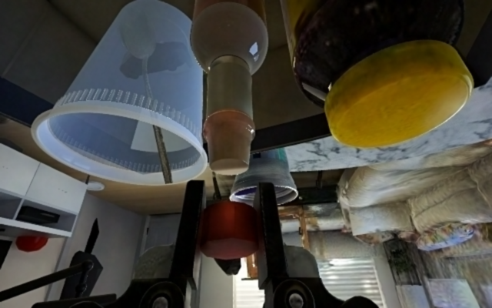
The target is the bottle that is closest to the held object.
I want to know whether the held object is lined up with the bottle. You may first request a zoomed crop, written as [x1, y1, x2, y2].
[150, 130, 310, 290]
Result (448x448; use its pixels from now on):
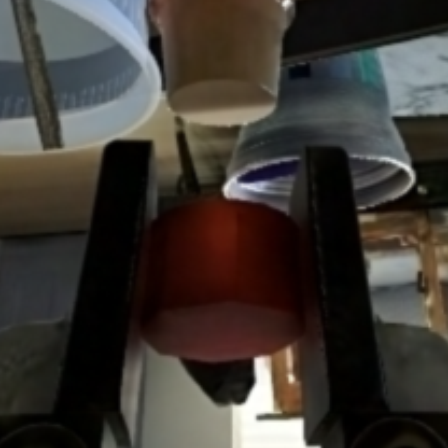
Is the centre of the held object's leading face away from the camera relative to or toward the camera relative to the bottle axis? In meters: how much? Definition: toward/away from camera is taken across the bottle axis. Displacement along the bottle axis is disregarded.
0.0047 m away
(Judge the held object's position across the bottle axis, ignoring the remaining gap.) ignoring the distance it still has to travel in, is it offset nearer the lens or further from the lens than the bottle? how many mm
further from the lens, 4.7 mm
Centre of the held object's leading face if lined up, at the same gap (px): [220, 231]
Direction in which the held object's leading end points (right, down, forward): [-0.04, -0.74, 0.67]
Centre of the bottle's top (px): [222, 104]
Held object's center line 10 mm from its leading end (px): [222, 302]
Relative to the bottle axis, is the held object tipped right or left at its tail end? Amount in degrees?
0°
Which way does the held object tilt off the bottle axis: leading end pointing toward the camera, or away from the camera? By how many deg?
13° away
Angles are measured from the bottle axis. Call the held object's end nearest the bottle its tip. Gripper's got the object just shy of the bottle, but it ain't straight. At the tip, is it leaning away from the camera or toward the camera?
Away
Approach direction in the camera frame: [-0.03, -0.88, 0.48]
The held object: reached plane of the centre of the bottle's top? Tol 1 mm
No
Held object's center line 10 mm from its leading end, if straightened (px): [222, 306]
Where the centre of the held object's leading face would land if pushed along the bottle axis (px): [224, 116]
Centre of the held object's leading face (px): [223, 238]
